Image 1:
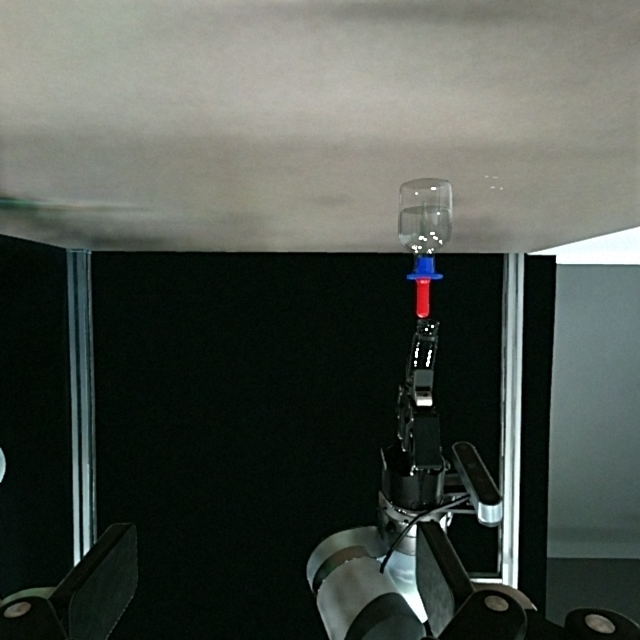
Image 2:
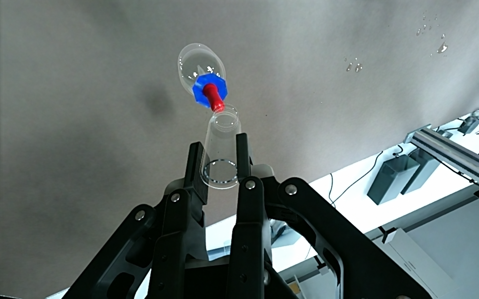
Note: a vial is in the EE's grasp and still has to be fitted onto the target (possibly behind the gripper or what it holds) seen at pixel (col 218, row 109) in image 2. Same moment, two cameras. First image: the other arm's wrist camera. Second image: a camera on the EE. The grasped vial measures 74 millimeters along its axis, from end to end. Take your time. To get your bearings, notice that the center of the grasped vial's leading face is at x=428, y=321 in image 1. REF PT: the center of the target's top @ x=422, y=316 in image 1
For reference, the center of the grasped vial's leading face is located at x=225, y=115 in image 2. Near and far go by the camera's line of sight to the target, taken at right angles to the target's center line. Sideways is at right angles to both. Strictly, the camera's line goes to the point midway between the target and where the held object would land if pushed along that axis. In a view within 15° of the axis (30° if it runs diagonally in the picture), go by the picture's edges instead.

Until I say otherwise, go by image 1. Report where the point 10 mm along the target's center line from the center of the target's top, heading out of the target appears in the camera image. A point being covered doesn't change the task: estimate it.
x=422, y=325

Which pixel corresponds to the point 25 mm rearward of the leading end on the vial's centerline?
x=424, y=342

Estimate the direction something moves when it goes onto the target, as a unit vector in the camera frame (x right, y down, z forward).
[0.00, -1.00, -0.04]

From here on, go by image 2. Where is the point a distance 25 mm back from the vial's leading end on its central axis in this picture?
x=224, y=130

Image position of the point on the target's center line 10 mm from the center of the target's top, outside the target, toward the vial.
x=221, y=114

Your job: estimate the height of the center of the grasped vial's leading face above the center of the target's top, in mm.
4.7

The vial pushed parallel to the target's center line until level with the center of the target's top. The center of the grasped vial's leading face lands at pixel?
x=224, y=112

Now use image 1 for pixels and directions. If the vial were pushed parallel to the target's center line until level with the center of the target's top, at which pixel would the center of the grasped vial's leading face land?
x=428, y=317

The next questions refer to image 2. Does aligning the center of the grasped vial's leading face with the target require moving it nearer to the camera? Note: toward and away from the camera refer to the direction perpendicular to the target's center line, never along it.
yes

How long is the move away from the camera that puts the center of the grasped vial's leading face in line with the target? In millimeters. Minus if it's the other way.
-5.7

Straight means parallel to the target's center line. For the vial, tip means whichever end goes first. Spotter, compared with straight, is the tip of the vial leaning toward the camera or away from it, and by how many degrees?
Away from the camera, 5.9°

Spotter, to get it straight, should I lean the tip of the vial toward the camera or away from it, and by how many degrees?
Toward the camera, 5.9°

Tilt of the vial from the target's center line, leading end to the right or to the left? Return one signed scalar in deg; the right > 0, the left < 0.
15.4

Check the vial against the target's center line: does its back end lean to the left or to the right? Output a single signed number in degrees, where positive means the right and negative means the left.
-15.4
